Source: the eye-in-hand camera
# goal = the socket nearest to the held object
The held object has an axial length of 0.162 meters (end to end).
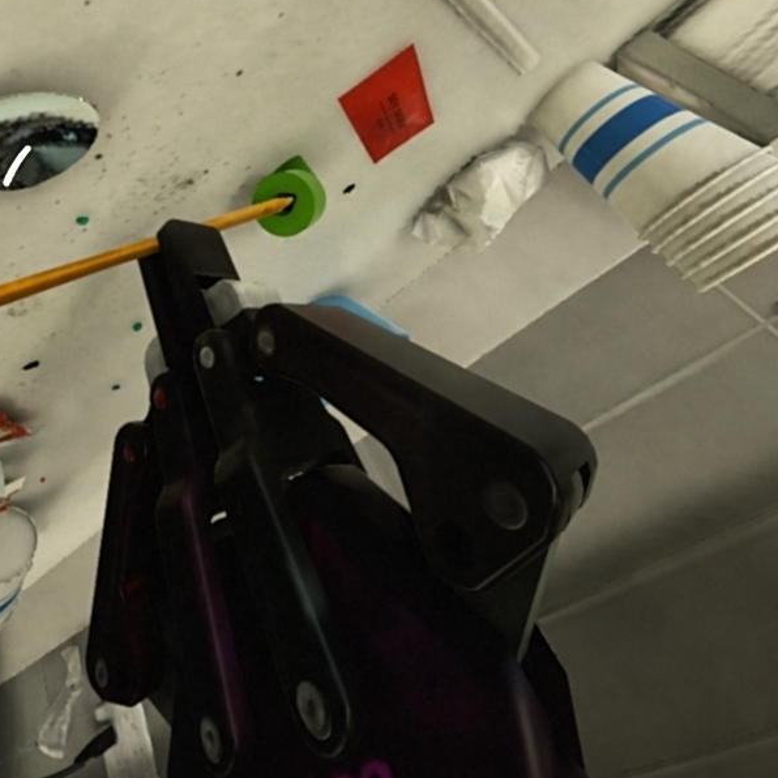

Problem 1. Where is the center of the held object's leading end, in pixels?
(285, 202)
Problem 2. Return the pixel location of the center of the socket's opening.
(282, 204)
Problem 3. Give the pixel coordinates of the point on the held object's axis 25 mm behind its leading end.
(260, 210)
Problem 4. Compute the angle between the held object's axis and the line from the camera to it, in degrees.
27
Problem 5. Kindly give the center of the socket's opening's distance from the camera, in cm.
23.1 cm
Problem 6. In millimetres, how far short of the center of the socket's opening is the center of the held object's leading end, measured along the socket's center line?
10.7 mm
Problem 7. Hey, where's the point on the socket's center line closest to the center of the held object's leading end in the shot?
(276, 206)
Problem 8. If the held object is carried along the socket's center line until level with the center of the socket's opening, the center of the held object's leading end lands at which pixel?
(291, 200)
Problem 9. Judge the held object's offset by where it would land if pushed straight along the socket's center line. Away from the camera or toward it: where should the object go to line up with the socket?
Away from it
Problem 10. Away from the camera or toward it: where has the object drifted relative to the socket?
Toward it
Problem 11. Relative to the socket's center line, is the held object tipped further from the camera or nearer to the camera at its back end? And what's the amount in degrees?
10 deg further
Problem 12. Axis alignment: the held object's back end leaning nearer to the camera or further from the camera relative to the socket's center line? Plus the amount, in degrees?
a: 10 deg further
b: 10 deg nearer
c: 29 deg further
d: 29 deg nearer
a
